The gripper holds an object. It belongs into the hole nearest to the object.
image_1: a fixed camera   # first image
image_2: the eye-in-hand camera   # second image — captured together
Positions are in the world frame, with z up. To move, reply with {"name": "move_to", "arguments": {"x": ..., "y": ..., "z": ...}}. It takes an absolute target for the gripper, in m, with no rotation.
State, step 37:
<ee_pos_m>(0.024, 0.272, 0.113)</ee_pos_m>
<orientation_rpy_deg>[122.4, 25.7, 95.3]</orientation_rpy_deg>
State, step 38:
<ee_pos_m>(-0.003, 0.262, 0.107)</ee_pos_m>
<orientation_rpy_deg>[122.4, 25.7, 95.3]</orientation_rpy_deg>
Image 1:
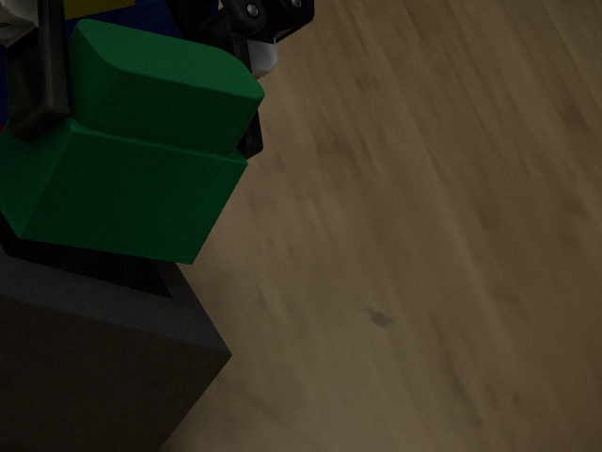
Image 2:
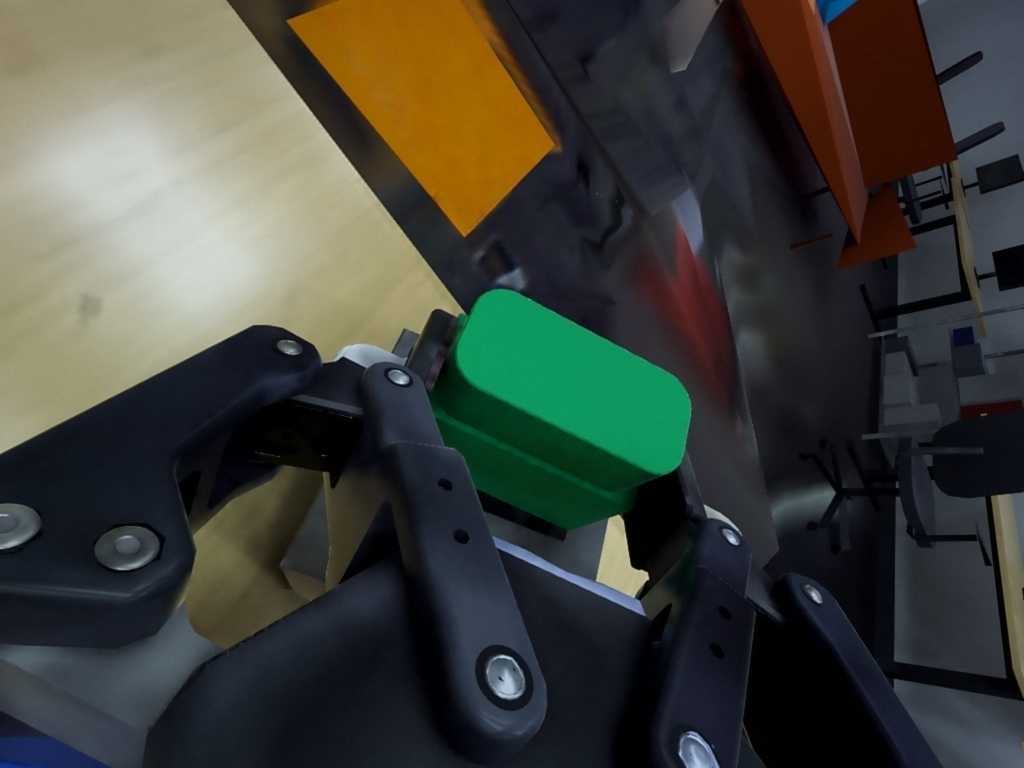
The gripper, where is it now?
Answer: (-0.003, 0.262, 0.107)

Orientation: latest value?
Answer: [122.4, 25.7, 95.3]

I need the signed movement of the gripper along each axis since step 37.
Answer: (-0.027, -0.010, -0.006)
